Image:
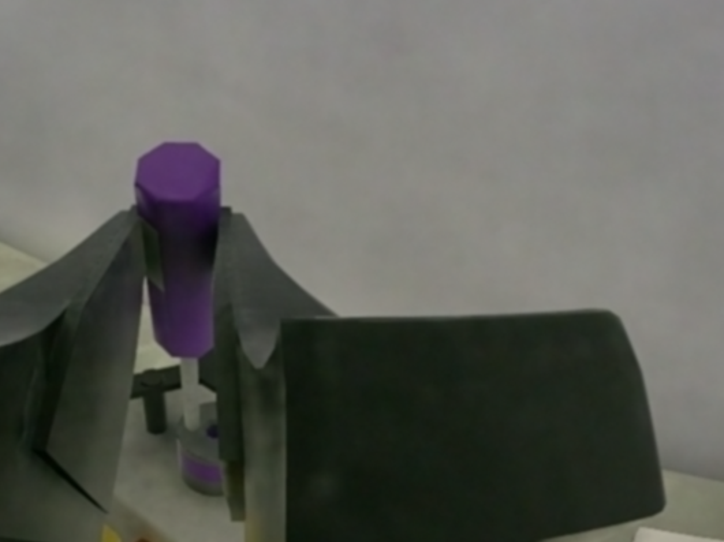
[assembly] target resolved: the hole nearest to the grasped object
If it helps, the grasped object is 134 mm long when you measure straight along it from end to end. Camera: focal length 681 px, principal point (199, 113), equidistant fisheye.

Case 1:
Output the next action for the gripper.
Tilt the grasped object's upper end 18° away from the camera, pivoting on its lower end. Move the grasped object 8 mm right and 1 mm away from the camera. Then slide it straight in.
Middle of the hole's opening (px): (216, 429)
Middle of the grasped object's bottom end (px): (192, 427)
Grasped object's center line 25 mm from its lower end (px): (191, 399)
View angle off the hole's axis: 39°
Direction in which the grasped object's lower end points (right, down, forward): [0.01, 0.75, 0.67]
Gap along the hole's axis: 2 mm
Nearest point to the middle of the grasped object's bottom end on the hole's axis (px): (215, 425)
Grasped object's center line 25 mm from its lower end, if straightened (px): (190, 380)
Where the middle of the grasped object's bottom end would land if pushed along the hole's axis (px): (192, 431)
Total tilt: 18°
